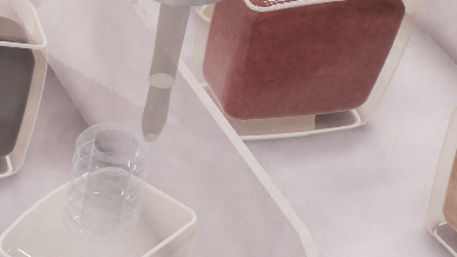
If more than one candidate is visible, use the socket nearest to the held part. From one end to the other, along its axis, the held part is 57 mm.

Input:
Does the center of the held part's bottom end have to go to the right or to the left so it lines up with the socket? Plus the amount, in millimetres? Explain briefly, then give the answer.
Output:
Lower end at [150, 137], socket at [115, 142]
Gap along the axis ≈ 2.8 mm
Pushed straight in, it lands at [147, 153]
Its miss has a component of 33.0 px to the right
Scale that way ≈ 6.91 px/mm
Offset = 33.0 / 6.91 = 4.8 mm
Final answer: 4.8 mm left

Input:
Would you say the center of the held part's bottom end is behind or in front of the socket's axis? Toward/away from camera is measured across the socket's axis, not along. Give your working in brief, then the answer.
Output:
Lower end at [150, 137], socket at [115, 142]
Gap along the axis ≈ 2.8 mm
Pushed straight in, it lands at [147, 153]
Its miss has a component of 5.0 px toward the viewer
Scale that way ≈ 4.15 px/mm
Offset = 5.0 / 4.15 = 1.2 mm
Final answer: in front
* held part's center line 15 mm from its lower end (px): [167, 51]
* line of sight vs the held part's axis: 53 degrees
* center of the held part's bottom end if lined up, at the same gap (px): [119, 127]
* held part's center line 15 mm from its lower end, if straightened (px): [170, 51]
